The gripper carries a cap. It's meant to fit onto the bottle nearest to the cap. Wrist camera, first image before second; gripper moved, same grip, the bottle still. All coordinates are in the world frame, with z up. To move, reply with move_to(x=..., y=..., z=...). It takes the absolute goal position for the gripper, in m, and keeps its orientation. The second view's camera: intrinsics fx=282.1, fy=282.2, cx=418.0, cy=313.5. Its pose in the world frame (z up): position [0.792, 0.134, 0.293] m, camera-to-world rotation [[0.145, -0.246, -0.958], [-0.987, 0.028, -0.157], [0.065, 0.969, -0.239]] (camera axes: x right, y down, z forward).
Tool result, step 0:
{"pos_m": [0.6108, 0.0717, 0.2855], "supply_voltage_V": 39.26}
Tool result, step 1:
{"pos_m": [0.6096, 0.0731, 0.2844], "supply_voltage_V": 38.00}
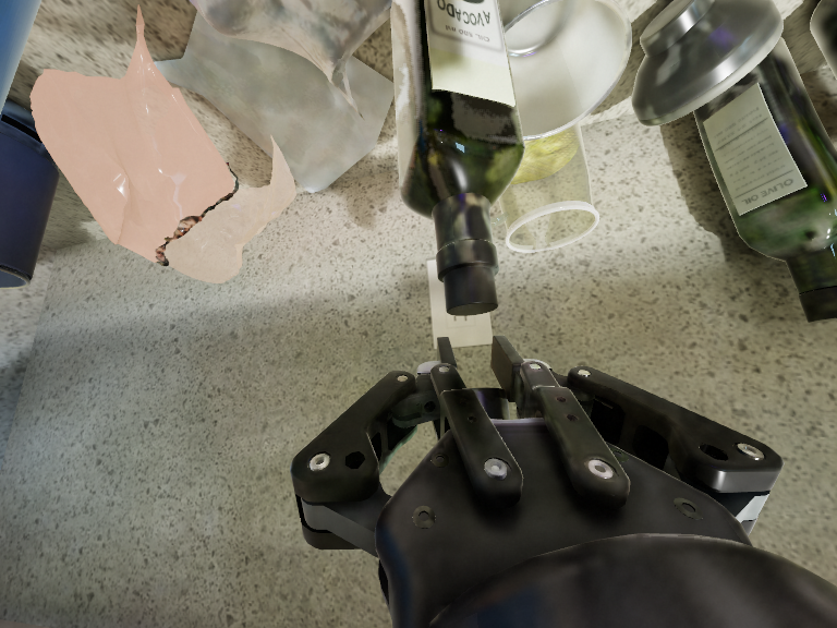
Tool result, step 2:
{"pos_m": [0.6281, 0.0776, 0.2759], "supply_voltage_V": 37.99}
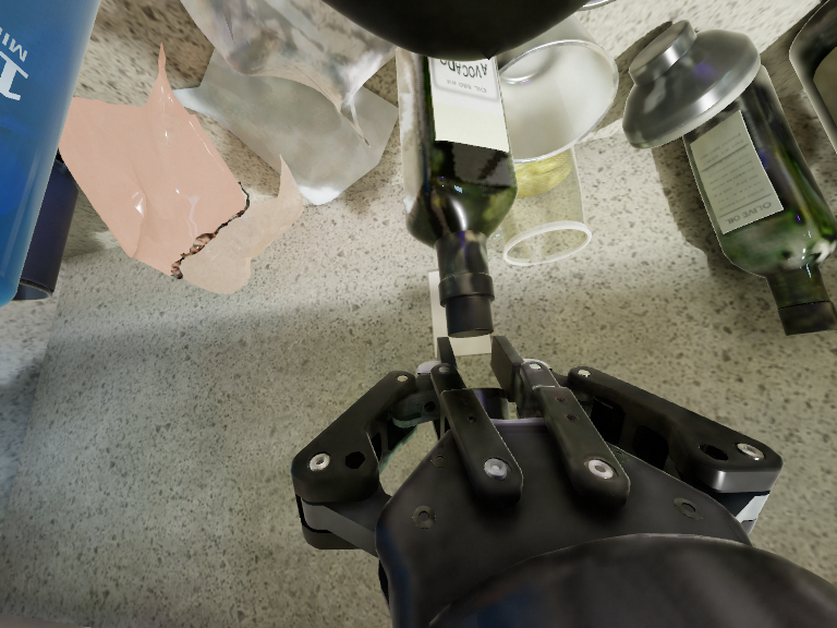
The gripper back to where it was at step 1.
move_to(x=0.6096, y=0.0731, z=0.2844)

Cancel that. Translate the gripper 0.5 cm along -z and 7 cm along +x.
move_to(x=0.6981, y=0.0776, z=0.2709)

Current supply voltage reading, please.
37.99 V
